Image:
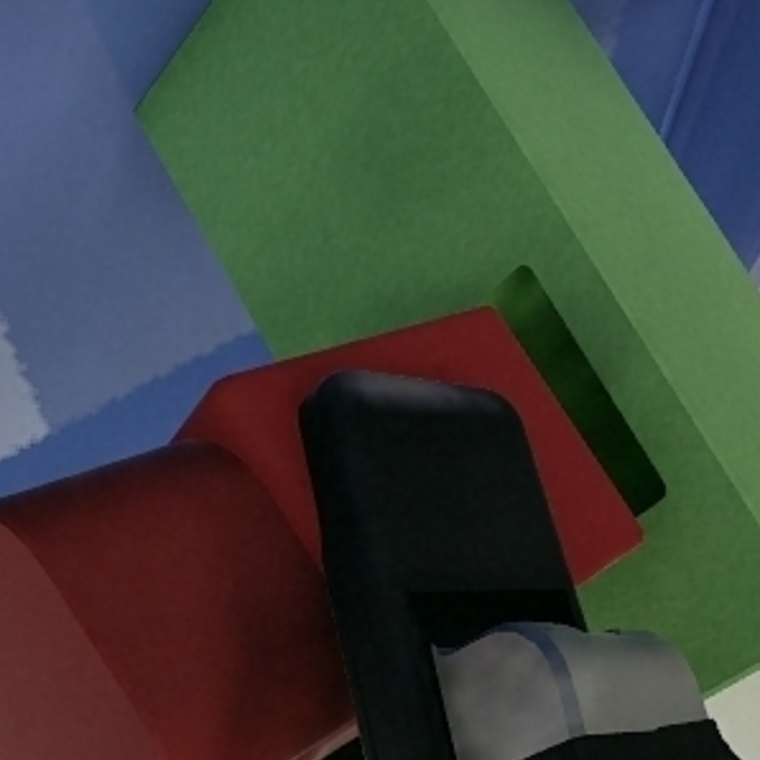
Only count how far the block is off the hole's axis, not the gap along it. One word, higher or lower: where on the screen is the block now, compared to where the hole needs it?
lower
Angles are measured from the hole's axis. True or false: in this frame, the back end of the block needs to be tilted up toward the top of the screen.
True
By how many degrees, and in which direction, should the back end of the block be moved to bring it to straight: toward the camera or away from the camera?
8°, toward the camera
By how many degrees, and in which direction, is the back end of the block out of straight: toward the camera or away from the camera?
8°, away from the camera
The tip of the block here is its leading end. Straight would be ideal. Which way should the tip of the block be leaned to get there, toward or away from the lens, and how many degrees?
Away from the lens, 8°
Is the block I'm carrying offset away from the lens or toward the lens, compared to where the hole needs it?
It's offset toward the lens.
